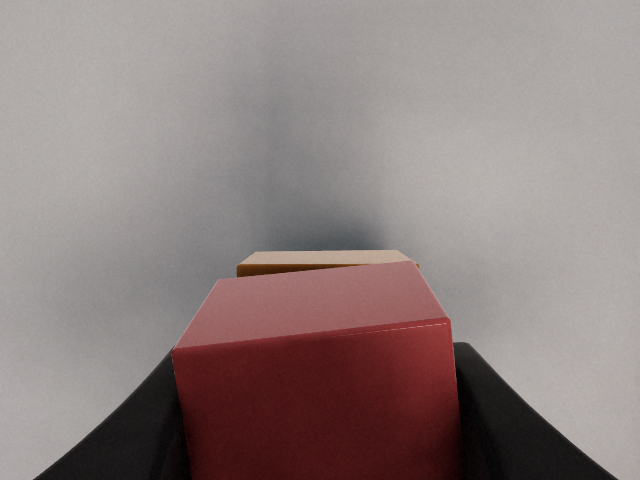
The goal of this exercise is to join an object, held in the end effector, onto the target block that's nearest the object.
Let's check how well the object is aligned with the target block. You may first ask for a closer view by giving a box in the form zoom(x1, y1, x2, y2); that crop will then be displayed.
zoom(130, 110, 500, 480)
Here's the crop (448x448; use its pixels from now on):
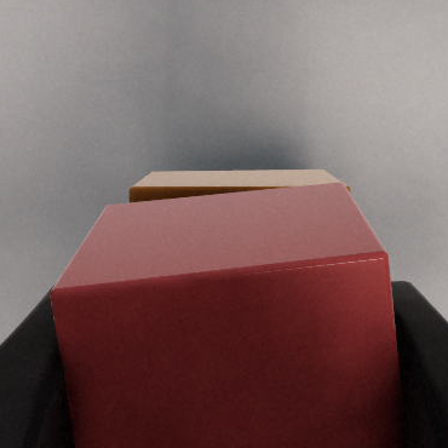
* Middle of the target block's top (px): (240, 296)
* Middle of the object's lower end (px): (238, 305)
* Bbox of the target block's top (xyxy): [126, 184, 352, 406]
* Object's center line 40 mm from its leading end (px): (239, 425)
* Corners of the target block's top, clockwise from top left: (126, 186), (352, 184), (352, 405), (130, 406)
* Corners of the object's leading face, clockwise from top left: (103, 205), (343, 176), (366, 401), (138, 426)
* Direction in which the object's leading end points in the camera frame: [0.01, -0.18, 0.98]
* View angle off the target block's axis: 13.3°
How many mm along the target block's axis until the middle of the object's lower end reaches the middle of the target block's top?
Can't tell exactly from nearly end-on: probably 4 to 20 mm. A side view would help.
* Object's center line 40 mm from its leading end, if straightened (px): (241, 386)
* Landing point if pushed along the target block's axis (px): (237, 294)
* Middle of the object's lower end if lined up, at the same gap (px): (241, 308)
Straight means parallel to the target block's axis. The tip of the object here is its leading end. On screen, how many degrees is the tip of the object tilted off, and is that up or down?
7.1°, up
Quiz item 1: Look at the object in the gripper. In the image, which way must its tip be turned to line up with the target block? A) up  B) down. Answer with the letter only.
B
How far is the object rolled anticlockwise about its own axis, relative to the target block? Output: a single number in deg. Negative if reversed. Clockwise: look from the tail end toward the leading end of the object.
6.6
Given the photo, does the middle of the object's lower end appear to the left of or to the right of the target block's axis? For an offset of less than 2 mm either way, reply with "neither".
neither
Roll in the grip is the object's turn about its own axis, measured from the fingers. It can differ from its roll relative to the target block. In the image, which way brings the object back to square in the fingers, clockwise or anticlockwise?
clockwise
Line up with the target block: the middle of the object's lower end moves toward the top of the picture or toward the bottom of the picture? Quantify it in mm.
Down, 0.4 mm
